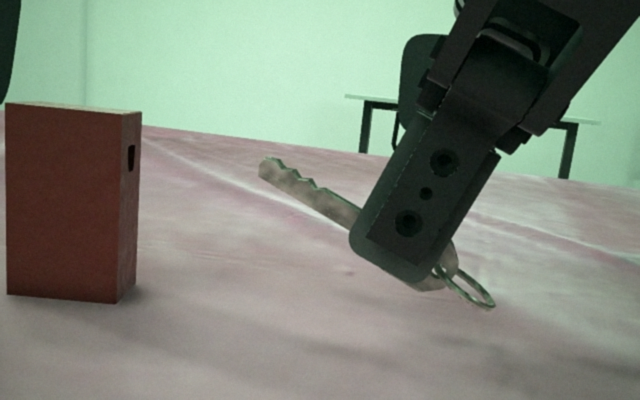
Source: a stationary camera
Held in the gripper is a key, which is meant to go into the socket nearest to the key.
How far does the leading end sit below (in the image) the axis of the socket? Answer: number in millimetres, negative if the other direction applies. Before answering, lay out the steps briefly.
Leading end at (261, 164), socket at (131, 158)
Gap along the axis ≈ 34.9 mm
Pushed straight in, it lands at (130, 151)
Its miss has a component of 6.8 px up in the image
Scale that way ≈ 3.75 px/mm
Offset = 6.8 / 3.75 = 1.8 mm
Answer: -1.8
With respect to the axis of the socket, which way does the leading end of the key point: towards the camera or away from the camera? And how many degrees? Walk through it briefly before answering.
If it were straight, the key would be seen about 85° from end-on
It's seen about 78° from end-on
Its rear end leans 85 - 78 = 7° towards the camera, so its leading end points away from the camera
Answer: 7° away
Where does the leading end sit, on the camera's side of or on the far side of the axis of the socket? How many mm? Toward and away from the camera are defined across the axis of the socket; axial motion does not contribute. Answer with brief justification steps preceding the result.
Leading end at (261, 164), socket at (131, 158)
Gap along the axis ≈ 34.9 mm
Pushed straight in, it lands at (130, 151)
Its miss has a component of 1.7 px towards the camera
Scale that way ≈ 1.2 px/mm
Offset = 1.7 / 1.2 = 1.4 mm
Answer: 1.4 mm to the camera's side
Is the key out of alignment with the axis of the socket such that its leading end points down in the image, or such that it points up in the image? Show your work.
Leading end at (261, 164)
50 mm back along its center line: (424, 260)
If it were straight, that would be at (446, 182)
The difference has a component of 78.4 px down in the image
At about 3.78 px/mm, that's 78.4 / 3.78 = 20.7 mm
Its rear end leans asin(20.7 / 50) = 24° that way, so its leading end points up in the image
Answer: Up
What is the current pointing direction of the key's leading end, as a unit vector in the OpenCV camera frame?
[-0.86, -0.51, 0.09]
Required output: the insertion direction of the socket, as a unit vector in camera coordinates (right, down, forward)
[-1.00, -0.10, -0.02]
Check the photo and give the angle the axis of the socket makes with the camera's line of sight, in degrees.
72
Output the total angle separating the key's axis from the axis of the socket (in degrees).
26
